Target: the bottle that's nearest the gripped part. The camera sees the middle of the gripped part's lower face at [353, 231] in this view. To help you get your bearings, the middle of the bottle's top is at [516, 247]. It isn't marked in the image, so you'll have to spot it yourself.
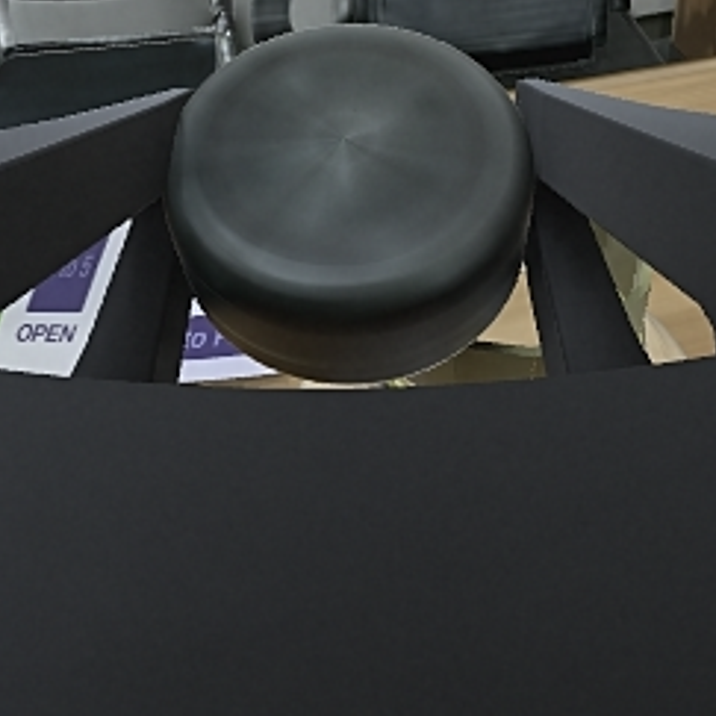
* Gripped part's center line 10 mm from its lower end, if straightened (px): [346, 170]
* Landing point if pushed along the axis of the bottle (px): [356, 266]
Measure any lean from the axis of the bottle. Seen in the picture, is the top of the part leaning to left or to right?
right
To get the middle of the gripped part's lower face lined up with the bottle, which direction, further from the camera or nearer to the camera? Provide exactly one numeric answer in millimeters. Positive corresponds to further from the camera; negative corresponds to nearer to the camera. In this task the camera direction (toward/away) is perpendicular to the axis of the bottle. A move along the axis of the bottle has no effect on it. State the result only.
2.5
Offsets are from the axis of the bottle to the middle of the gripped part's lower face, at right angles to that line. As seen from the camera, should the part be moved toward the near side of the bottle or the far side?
far
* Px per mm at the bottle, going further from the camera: 5.4
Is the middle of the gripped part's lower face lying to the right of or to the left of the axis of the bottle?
Left
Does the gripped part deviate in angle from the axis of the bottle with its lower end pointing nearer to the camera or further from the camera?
Further
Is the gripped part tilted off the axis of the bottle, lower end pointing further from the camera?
Yes
